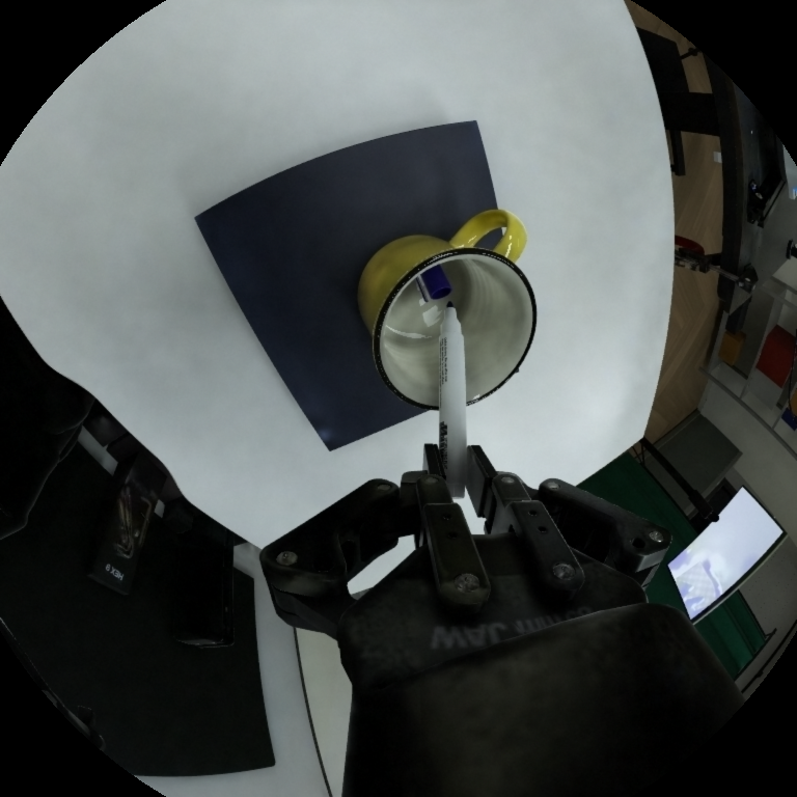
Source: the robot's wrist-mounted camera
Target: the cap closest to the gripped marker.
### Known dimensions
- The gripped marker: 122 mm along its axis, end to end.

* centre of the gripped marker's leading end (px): (449, 301)
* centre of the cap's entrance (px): (441, 293)
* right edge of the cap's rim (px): (450, 289)
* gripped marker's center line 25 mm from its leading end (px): (451, 333)
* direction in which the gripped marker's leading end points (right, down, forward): [0.05, -0.93, 0.37]
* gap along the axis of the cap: 5.6 mm
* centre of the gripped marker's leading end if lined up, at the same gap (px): (444, 300)
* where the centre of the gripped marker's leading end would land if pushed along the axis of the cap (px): (446, 294)
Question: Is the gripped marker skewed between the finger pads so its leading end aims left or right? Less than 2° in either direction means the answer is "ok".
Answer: ok
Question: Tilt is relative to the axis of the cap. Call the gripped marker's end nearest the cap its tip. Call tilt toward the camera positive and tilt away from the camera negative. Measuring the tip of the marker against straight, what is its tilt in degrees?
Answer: -19°
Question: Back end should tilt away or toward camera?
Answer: away
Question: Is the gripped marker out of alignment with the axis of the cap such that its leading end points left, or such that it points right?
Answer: right
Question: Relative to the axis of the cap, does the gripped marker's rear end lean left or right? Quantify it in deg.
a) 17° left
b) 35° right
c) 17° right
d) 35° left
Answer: a
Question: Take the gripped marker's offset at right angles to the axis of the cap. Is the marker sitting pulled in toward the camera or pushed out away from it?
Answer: Pushed out away from the camera, 4.6 mm.
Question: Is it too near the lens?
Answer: No
